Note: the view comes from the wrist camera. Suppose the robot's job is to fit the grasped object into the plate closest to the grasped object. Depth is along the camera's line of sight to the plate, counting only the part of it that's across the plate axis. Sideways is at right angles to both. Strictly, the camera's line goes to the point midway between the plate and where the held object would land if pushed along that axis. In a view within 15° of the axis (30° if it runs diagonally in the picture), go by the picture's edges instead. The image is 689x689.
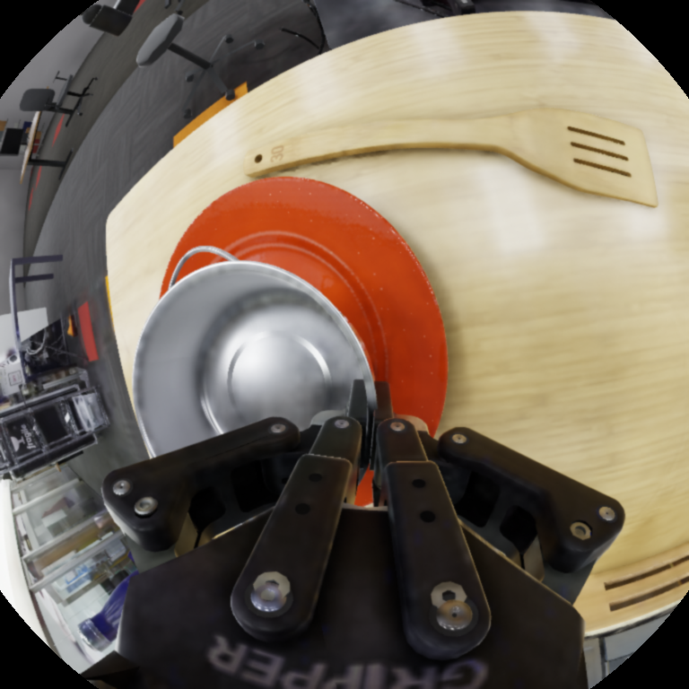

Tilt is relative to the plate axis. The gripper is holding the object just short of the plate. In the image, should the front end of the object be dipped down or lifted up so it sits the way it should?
up
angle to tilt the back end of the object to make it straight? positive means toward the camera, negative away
-16°
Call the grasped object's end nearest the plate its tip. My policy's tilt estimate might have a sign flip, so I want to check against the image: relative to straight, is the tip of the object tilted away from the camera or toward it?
The tip is tilted away from the camera.
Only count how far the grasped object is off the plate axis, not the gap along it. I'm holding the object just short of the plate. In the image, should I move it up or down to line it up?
up
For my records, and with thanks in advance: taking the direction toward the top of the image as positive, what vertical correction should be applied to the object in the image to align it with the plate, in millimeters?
+20.1 mm
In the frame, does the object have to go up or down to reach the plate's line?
It has to go up in the frame.
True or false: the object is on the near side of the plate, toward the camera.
True
